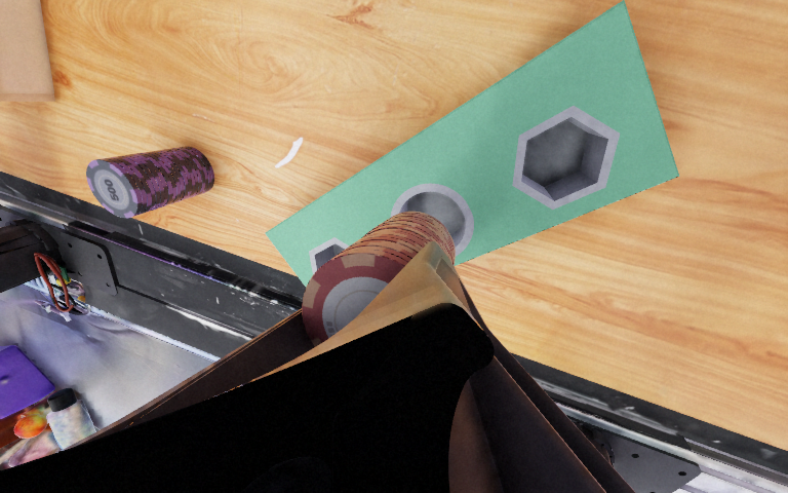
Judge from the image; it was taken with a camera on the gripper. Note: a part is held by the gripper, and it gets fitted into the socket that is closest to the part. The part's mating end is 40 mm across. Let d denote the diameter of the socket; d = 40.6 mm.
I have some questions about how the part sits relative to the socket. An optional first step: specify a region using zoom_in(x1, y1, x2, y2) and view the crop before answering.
zoom_in(350, 160, 540, 350)
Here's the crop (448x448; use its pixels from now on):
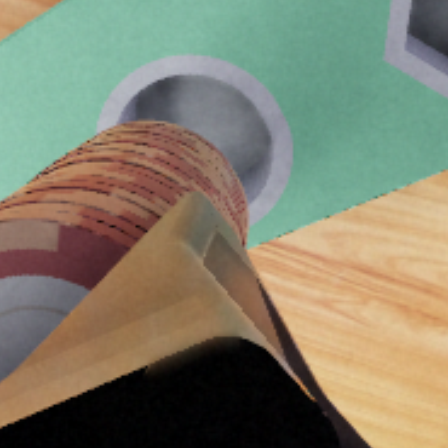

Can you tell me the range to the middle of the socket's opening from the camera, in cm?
17.8 cm

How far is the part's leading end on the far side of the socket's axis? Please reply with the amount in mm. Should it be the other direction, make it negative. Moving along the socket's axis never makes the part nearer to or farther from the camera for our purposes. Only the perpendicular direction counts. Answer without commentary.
-1

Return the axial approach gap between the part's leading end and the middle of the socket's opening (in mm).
41 mm

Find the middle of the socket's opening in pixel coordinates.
(190, 153)

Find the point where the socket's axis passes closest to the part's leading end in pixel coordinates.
(162, 227)

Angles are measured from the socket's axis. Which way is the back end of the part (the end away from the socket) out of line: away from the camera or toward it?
Toward it

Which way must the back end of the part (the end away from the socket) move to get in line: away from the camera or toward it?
Away from the camera

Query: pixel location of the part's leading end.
(149, 217)

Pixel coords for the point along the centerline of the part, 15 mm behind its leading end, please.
(134, 241)

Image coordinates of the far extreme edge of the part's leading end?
(115, 299)

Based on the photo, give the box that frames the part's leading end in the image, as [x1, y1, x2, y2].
[56, 120, 248, 308]

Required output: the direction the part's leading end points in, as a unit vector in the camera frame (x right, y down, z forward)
[0.24, -0.27, 0.93]
